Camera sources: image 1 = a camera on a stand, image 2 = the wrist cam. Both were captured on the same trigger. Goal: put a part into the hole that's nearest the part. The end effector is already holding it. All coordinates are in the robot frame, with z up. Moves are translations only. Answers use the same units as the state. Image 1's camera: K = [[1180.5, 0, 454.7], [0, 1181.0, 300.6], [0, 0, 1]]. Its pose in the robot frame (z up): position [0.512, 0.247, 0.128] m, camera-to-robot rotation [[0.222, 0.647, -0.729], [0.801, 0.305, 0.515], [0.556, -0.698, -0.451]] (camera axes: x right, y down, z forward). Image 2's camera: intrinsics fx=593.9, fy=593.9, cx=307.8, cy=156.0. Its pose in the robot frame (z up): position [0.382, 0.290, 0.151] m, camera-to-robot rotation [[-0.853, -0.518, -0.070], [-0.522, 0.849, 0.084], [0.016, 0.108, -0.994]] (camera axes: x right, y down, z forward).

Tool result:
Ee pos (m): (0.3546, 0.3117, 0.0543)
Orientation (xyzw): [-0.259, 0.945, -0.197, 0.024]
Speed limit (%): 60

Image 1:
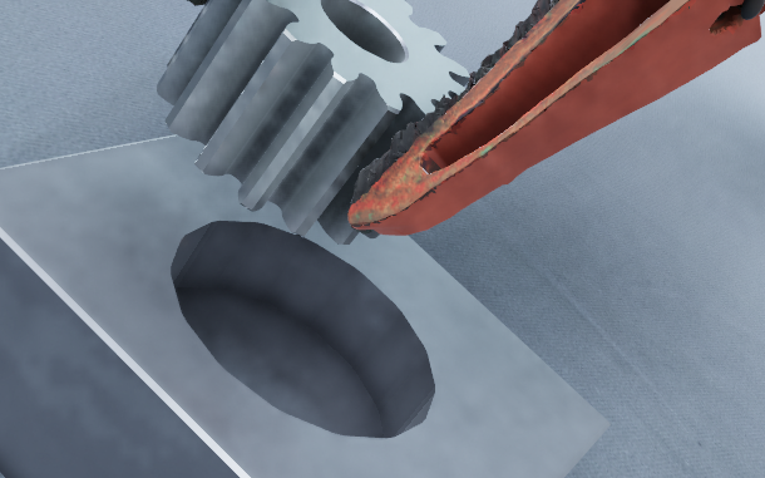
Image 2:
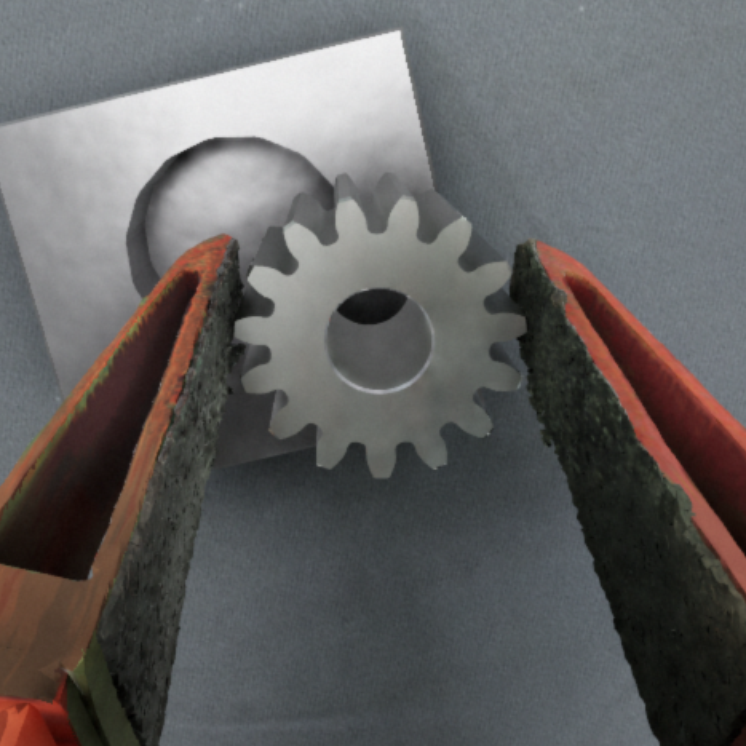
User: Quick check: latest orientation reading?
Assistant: [-0.259, 0.945, -0.197, 0.024]
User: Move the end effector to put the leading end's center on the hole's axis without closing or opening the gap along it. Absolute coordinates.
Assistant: (0.3778, 0.3219, 0.0543)
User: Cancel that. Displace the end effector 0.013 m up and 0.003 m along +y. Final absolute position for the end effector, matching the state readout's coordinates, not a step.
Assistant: (0.3546, 0.3147, 0.0673)
